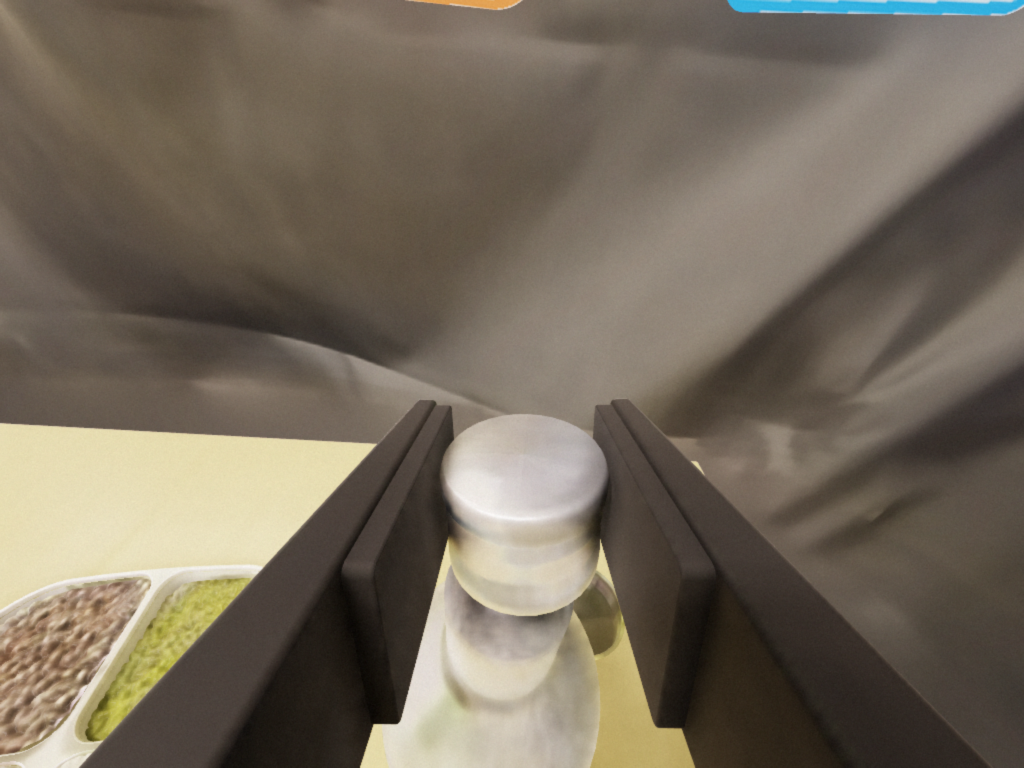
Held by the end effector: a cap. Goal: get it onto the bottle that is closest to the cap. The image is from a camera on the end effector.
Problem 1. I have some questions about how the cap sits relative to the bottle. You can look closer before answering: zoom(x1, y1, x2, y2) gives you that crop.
zoom(320, 380, 670, 730)
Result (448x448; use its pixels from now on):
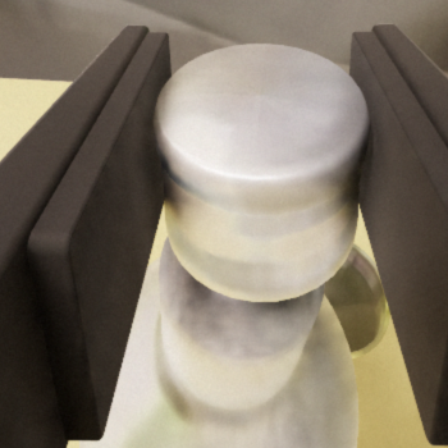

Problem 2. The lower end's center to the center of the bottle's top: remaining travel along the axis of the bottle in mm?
11 mm

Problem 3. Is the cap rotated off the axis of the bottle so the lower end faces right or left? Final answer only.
Right

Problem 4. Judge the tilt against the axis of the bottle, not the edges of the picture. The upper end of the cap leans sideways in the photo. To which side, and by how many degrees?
Left, 7°

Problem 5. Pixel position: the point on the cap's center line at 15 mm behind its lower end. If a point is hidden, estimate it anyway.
(260, 137)

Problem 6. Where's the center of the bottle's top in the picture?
(242, 263)

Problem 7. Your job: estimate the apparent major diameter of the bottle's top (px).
176

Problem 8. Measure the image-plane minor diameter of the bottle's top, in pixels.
164

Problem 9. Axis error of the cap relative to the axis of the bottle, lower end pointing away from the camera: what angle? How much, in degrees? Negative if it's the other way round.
-9

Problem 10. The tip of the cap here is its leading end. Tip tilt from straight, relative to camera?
9° toward the camera.

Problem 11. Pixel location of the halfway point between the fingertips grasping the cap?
(260, 94)

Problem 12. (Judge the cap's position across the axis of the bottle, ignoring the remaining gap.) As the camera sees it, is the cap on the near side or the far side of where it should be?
the far side

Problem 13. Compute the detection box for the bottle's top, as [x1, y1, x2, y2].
[158, 188, 324, 364]

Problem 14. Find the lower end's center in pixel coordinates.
(260, 212)

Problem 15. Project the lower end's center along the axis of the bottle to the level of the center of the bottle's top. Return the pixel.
(253, 247)

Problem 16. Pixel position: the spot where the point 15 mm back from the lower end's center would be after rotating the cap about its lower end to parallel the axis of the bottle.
(272, 152)
